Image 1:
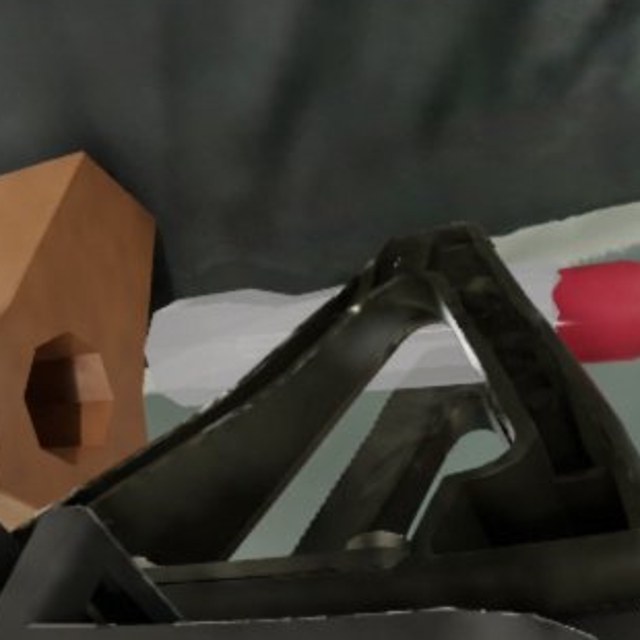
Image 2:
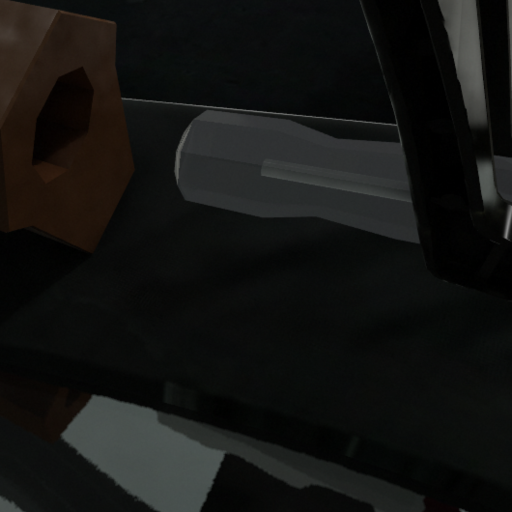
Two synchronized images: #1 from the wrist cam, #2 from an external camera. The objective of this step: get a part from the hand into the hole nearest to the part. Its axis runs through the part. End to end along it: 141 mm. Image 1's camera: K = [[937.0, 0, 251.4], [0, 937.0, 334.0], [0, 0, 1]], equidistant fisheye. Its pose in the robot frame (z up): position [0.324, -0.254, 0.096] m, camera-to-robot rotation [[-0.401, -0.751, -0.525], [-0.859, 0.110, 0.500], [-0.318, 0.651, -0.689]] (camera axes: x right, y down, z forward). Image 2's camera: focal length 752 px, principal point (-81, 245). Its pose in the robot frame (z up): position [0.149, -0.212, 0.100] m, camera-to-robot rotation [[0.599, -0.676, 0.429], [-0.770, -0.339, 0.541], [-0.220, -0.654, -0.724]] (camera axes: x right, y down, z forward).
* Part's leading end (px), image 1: (170, 353)
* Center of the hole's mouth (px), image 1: (70, 398)
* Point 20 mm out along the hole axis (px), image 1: (163, 389)
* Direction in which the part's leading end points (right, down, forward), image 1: [-0.80, 0.08, 0.59]
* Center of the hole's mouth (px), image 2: (63, 126)
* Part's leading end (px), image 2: (185, 153)
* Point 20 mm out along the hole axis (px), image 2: (160, 153)
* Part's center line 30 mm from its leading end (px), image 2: (366, 184)
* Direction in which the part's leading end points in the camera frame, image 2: [-0.77, -0.24, 0.59]
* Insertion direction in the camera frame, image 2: [-0.77, -0.34, 0.54]
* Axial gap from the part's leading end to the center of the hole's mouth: 2.27 cm
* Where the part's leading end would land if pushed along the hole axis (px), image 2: (77, 122)
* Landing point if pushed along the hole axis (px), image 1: (64, 366)
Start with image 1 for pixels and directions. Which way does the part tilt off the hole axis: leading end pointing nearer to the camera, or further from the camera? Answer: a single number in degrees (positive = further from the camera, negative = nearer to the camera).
6
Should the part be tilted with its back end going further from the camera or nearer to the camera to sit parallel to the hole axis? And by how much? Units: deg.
Further, 6°
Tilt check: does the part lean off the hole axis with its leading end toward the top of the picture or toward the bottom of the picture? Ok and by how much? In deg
Up, 1°
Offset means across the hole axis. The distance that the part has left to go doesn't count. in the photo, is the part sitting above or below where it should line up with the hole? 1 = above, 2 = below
1
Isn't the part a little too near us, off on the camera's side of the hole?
Yes
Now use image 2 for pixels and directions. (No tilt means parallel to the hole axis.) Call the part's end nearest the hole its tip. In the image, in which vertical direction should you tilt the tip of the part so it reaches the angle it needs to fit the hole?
Up
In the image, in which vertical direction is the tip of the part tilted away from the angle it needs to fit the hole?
Down
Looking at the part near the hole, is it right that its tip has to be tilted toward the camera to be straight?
Yes
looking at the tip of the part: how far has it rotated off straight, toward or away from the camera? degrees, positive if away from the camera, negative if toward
+2°
